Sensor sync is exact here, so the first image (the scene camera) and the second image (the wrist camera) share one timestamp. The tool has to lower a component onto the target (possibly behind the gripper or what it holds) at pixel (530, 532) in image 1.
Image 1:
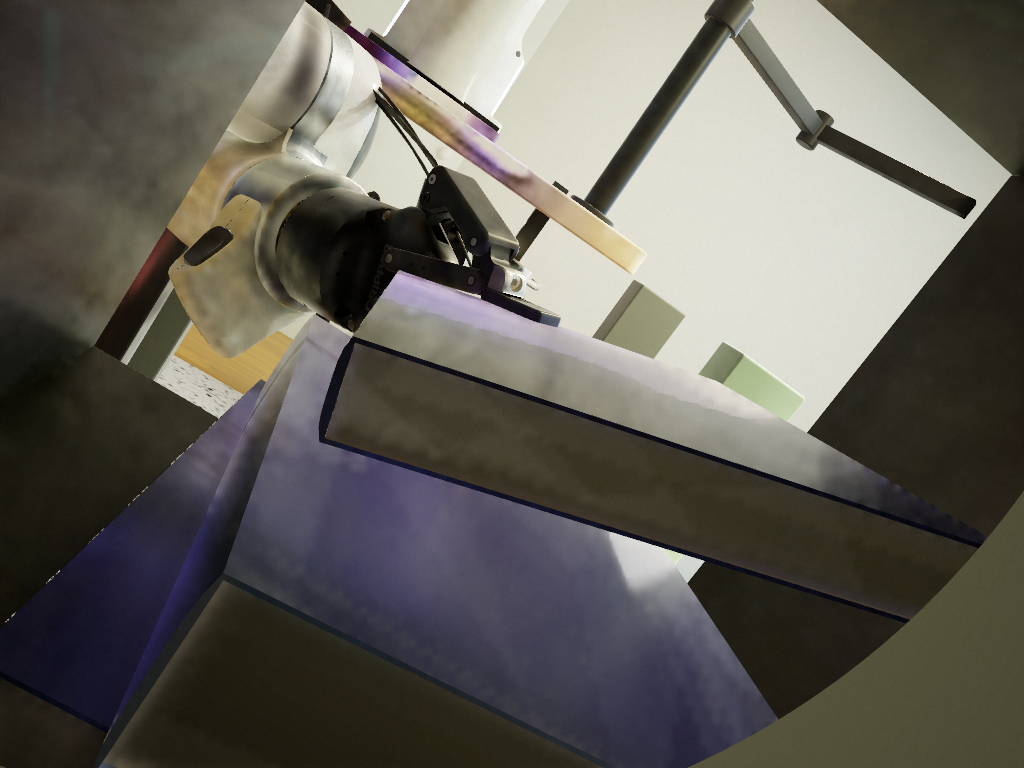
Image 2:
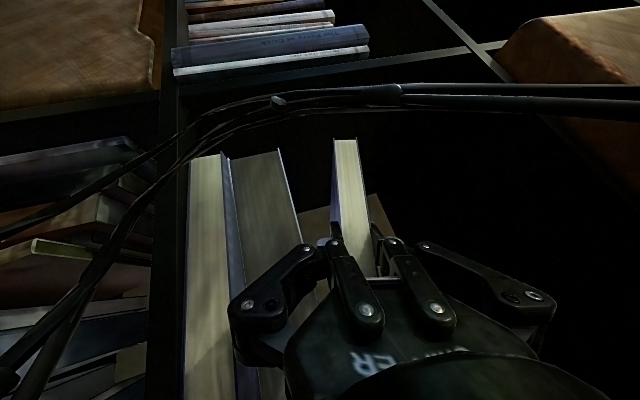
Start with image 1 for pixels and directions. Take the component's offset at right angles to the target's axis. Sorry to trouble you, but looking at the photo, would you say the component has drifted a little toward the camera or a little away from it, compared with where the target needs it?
away

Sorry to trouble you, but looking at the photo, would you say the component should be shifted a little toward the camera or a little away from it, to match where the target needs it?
toward

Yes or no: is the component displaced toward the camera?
No

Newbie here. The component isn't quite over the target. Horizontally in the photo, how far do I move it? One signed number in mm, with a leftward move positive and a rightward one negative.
-6.9 mm

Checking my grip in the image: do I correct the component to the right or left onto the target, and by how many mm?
Right, 6.9 mm

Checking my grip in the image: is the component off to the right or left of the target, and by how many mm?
Left, 6.9 mm

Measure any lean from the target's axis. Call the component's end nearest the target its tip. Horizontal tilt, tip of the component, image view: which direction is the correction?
Left

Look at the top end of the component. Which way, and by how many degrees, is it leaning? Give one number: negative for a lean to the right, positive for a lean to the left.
+16°
